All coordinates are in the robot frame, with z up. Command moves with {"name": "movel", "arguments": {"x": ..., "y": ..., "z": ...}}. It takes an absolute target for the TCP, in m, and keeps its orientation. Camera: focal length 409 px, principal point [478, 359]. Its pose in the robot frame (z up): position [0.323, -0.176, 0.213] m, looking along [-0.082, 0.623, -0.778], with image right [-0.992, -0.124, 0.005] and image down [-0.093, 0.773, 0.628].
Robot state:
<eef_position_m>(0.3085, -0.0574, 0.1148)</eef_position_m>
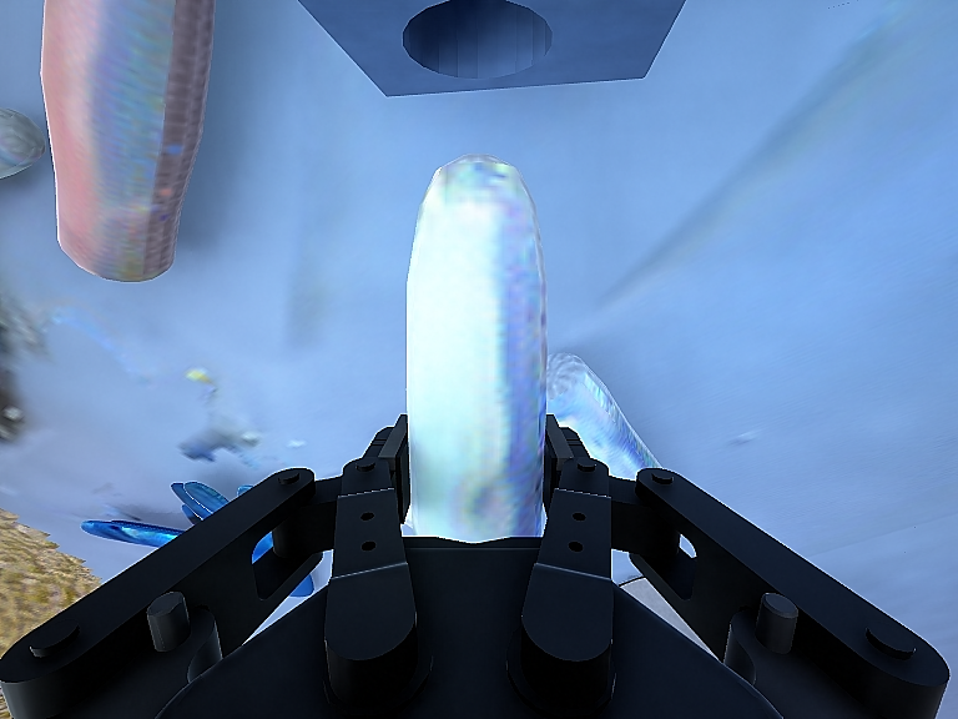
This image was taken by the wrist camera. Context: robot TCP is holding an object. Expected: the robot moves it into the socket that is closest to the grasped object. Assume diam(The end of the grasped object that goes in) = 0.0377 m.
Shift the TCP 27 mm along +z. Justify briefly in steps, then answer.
Now at (0.3085, -0.0574, 0.1148)
Move by (0.0000, 0.0000, 0.0270)
x: 0.3085 + 0.0000 = 0.3085
y: -0.0574 + 0.0000 = -0.0574
z: 0.1148 + 0.0270 = 0.1418
So: {"name": "movel", "arguments": {"x": 0.3085, "y": -0.0574, "z": 0.1418}}
